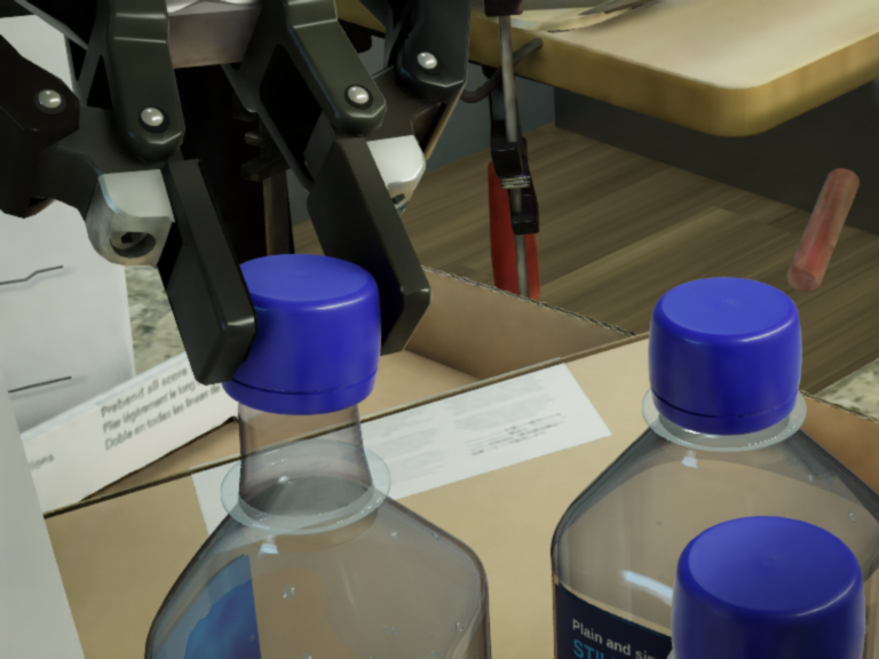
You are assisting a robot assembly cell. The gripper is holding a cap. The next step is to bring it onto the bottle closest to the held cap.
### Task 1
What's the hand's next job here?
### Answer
Tilt the cap's top 6° to the left and 5° nearer to the camera, pivoting on its bottom. Move the cap 2 mm further from the camera. Then guide it straight on.

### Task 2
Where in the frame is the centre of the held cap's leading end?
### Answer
x=298, y=385

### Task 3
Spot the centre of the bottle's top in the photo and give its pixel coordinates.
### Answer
x=297, y=401

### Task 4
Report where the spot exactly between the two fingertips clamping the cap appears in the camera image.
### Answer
x=318, y=347

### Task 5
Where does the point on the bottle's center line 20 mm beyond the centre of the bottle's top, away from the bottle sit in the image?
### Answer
x=287, y=308

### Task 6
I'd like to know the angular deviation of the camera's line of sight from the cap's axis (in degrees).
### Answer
67°

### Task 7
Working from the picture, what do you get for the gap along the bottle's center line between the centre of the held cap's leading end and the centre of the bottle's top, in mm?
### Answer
4 mm

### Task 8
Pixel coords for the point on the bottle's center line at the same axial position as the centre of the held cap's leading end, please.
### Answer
x=295, y=381

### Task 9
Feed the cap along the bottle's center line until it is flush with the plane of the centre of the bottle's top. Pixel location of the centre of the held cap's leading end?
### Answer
x=300, y=405

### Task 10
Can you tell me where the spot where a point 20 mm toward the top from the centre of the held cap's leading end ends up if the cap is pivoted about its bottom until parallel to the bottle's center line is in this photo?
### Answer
x=288, y=290

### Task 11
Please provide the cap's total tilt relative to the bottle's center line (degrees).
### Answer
8°
